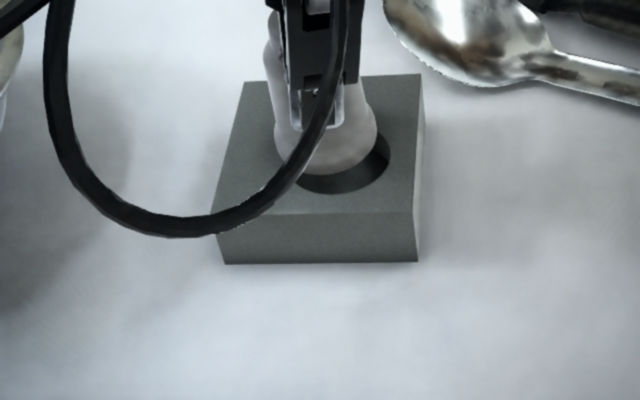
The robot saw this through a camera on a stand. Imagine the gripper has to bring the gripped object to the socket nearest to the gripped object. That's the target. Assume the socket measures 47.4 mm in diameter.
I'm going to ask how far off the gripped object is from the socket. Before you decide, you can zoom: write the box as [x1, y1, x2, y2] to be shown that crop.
[200, 40, 450, 290]
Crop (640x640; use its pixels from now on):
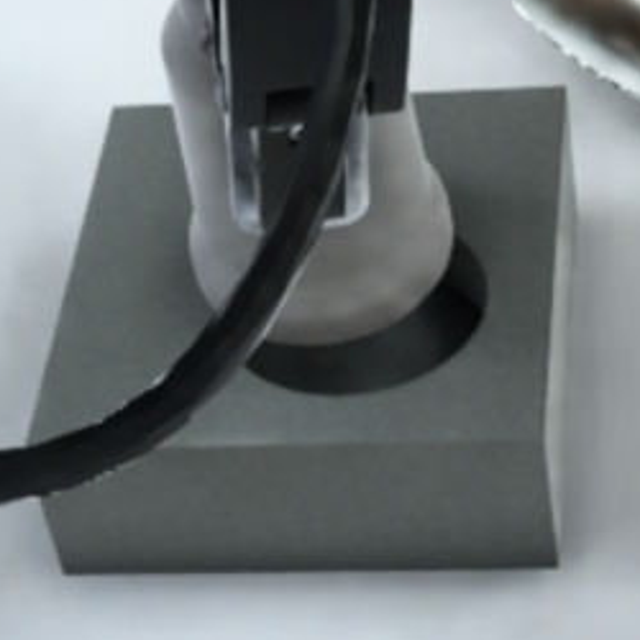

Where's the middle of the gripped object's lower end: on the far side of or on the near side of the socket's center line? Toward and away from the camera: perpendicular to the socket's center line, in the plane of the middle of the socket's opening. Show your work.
Lower end at [324, 250], socket at [353, 300]
Gap along the axis ≈ 5.3 mm
Pushed straight in, it lands at [328, 272]
Its miss has a component of 32.4 px to the far side
Scale that way ≈ 3.77 px/mm
Offset = 32.4 / 3.77 = 8.6 mm
Answer: Far side

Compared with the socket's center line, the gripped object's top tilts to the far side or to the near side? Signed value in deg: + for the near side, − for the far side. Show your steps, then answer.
Lower end at [324, 250]
10 mm back along its center line: [315, 211]
If it were straight, that would be at [316, 207]
The difference has a component of 3.7 px to the near side
At about 3.7 px/mm, that's 3.7 / 3.7 = 1.0 mm
Its top leans asin(1.0 / 10) = 6° that way, so its lower end points to the far side
Answer: 6

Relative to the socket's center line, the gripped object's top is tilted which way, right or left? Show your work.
Lower end at [324, 250]
10 mm back along its center line: [315, 211]
If it were straight, that would be at [316, 207]
The difference has a component of 1.6 px left
At about 5.77 px/mm, that's 1.6 / 5.77 = 0.3 mm
Its top leans asin(0.3 / 10) = 2° that way, so its lower end points right
Answer: Left

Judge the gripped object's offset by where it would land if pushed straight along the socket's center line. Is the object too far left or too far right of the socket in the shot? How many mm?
Left, 3.4 mm

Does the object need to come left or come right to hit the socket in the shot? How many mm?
Right, 3.4 mm

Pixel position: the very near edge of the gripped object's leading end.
[341, 346]

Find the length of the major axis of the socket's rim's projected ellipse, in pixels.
270

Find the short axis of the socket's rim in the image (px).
179

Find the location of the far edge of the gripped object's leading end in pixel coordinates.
[307, 160]

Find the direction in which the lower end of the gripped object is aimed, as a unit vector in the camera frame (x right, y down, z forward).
[0.16, 0.62, 0.76]

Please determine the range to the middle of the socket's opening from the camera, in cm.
44.3 cm
